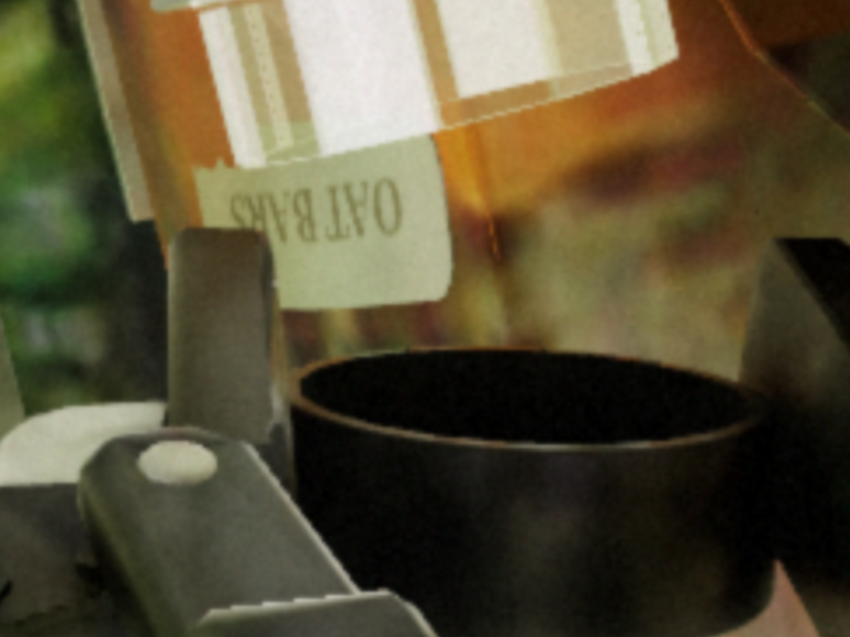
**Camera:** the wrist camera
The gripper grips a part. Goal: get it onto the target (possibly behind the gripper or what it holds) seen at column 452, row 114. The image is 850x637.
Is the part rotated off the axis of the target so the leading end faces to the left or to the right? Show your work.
Leading end at [521, 388]
10 mm back along its center line: [518, 512]
If it were straight, that would be at [549, 510]
The difference has a component of 30.8 px to the left
At about 12.86 px/mm, that's 30.8 / 12.86 = 2.4 mm
Its rear end leans asin(2.4 / 10) = 14° that way, so its leading end points to the right
Answer: Right

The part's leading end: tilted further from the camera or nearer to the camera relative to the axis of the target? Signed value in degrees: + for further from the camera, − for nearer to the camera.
-2

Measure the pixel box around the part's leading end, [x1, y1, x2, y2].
[276, 340, 777, 449]

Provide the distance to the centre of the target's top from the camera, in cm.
15.5 cm

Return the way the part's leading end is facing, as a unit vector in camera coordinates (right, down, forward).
[0.00, -0.98, -0.18]

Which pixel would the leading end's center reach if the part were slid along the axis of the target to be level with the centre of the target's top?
[459, 109]

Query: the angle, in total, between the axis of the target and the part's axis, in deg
14 degrees
